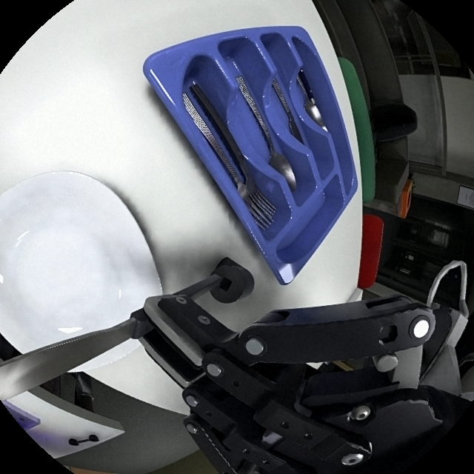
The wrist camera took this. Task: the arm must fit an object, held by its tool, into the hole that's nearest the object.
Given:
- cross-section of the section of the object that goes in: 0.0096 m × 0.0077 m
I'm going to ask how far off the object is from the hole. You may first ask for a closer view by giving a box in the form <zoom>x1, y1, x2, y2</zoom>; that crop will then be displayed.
<zoom>160, 220, 260, 320</zoom>
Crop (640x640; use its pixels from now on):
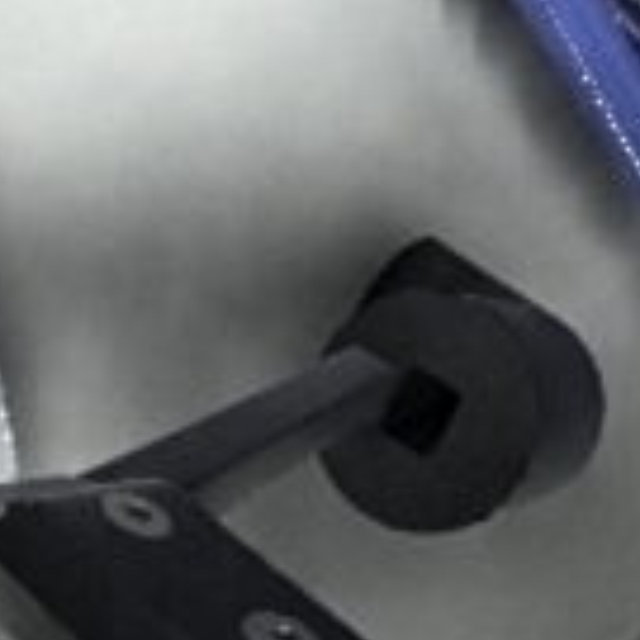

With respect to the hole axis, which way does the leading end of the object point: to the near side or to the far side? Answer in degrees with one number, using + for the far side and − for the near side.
3

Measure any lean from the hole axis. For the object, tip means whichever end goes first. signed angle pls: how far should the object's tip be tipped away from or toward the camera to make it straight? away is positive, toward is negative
-3°

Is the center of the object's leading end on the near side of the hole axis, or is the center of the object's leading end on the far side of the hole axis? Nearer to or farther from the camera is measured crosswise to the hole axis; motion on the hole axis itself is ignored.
far side

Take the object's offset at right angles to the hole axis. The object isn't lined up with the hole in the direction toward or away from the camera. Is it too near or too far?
Too far

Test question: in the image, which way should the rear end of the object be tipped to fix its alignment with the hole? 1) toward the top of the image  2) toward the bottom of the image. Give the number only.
1

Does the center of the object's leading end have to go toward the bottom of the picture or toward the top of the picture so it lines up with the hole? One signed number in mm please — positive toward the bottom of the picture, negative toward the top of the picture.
5.1

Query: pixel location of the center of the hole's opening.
(420, 412)

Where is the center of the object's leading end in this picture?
(363, 381)

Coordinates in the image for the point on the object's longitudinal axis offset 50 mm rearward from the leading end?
(216, 467)

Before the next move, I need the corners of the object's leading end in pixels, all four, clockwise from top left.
(353, 343), (398, 368), (373, 418), (329, 393)

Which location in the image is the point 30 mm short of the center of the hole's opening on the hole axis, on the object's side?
(343, 417)

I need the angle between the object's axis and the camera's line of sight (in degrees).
22 deg

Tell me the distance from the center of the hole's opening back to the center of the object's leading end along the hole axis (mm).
18.9 mm

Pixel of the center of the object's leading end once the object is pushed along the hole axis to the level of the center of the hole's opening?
(410, 380)

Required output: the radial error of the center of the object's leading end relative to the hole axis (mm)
5.4 mm
